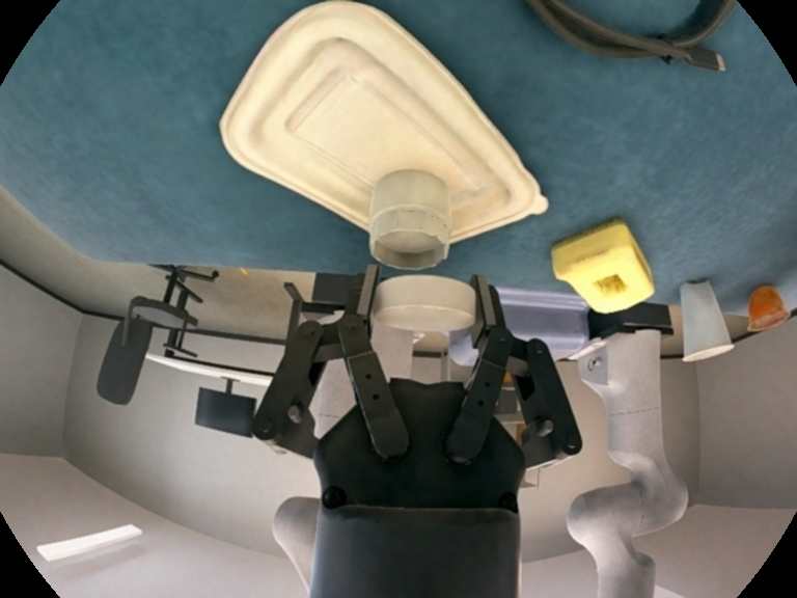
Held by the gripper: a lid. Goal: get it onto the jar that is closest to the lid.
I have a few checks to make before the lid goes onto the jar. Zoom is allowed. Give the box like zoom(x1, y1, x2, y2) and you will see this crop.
zoom(320, 190, 510, 380)
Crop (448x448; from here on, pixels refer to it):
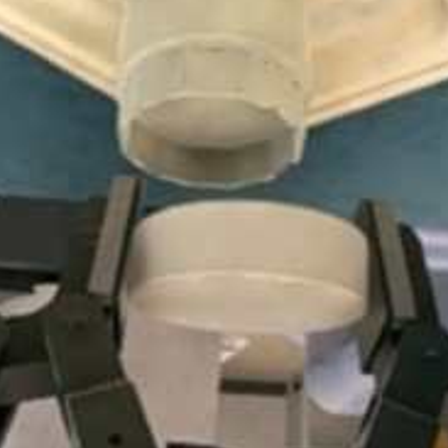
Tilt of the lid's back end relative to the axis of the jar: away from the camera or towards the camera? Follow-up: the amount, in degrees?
away, 4.5°
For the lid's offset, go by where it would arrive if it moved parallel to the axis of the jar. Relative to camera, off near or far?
Near
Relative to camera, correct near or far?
Far
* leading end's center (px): [250, 242]
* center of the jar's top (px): [210, 145]
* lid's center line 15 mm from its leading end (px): [247, 305]
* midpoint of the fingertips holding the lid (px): [249, 221]
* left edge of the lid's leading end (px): [134, 235]
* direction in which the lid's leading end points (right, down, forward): [0.07, -0.95, 0.30]
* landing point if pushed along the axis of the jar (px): [253, 138]
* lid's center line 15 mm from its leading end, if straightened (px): [248, 304]
